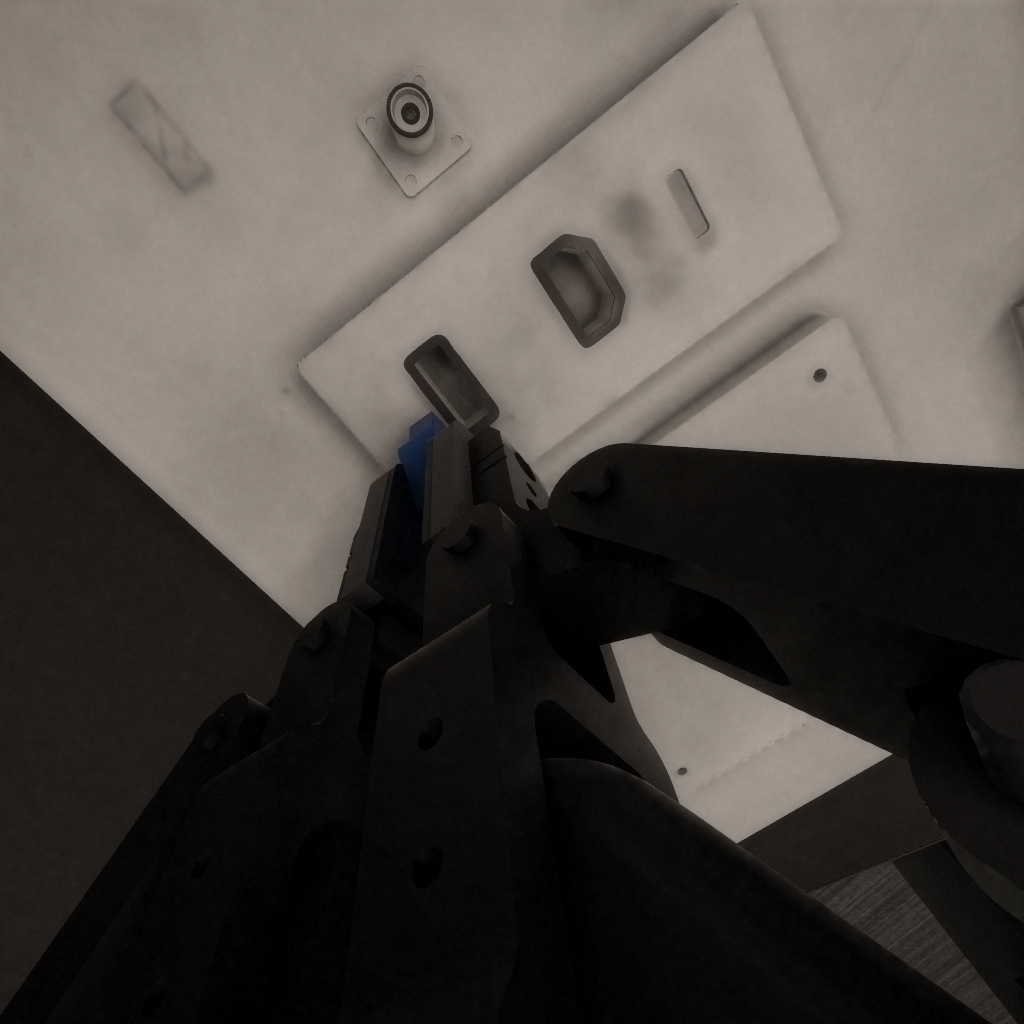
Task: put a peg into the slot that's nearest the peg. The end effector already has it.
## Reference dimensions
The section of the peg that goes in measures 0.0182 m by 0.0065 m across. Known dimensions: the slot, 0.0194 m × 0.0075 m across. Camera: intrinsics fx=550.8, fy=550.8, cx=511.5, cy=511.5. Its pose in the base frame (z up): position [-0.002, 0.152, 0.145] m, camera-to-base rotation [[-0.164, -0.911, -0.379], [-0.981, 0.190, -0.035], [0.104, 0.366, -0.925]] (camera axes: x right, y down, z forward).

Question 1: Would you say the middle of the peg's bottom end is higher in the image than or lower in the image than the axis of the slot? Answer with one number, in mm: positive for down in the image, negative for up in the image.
12.1
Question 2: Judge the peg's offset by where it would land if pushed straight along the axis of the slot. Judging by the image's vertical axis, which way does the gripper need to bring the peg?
Up
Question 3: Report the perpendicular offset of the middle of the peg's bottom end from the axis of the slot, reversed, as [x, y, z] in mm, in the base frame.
[11.7, -3.9, 0.0]
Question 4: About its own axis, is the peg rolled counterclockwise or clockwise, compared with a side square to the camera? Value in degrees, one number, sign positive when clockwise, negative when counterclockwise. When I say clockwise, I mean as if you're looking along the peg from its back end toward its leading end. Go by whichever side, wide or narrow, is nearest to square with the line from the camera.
-35
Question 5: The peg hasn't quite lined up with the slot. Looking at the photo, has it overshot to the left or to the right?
It has overshot to the left.
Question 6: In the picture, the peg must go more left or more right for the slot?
More right
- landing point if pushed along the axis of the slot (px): (446, 440)
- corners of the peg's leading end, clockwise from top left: (409, 427), (431, 410), (481, 464), (460, 479)
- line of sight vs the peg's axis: 30 deg
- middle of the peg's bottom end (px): (446, 446)
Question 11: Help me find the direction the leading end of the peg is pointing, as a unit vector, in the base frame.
[0.26, -0.01, -0.97]
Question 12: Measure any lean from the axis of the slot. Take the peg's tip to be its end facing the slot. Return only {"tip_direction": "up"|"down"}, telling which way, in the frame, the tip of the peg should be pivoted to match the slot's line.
{"tip_direction": "down"}
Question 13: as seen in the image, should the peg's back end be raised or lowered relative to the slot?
it should be raised.
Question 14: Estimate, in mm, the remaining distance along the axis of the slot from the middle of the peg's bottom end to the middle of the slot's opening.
Can't tell exactly when looking along the axis: probably 0 to 8 mm. A look from the side would help.
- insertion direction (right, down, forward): [-0.10, -0.37, 0.92]
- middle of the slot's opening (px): (452, 389)
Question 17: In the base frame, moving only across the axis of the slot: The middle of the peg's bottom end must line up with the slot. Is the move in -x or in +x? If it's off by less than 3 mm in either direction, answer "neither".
+x
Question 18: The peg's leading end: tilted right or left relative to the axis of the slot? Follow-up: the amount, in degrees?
left, 2 deg
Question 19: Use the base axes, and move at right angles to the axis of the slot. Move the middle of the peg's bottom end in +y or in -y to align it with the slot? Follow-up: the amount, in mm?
-y, 3.9 mm
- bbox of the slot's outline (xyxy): [412, 344, 490, 431]
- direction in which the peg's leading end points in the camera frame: [-0.14, -0.59, 0.79]
